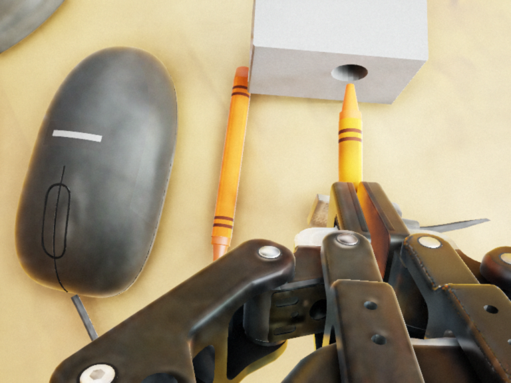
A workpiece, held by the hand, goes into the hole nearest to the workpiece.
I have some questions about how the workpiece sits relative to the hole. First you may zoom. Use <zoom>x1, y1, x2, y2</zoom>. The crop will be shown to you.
<zoom>290, 0, 450, 160</zoom>
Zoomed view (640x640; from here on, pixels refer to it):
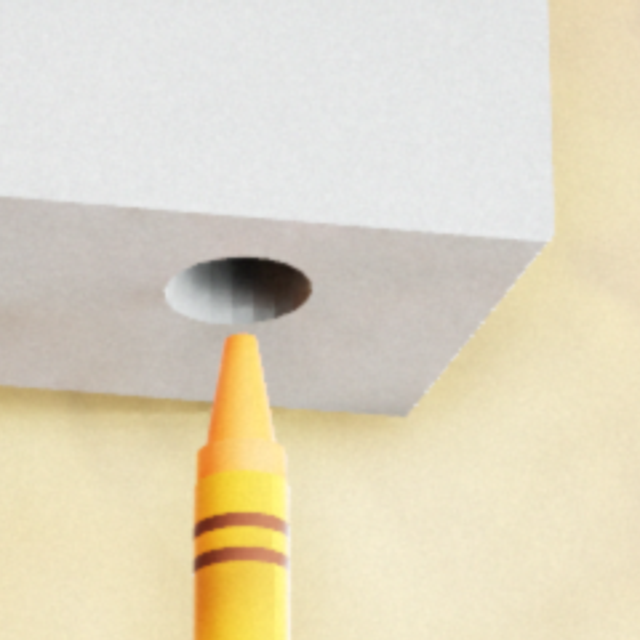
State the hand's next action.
It's lined up and straight, so guide it straight in.
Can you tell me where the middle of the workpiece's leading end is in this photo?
[240, 336]
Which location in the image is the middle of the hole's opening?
[237, 291]
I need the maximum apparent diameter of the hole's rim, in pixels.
147 px
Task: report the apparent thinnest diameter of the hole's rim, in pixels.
67 px
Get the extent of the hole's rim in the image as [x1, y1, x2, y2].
[164, 256, 311, 324]
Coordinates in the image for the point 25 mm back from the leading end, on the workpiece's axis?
[241, 610]
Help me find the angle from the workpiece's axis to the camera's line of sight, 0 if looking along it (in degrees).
65°
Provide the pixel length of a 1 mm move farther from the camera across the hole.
5.3
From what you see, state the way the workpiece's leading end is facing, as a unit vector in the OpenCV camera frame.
[0.04, -0.97, 0.23]
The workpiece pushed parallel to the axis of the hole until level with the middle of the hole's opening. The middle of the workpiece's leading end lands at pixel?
[241, 283]
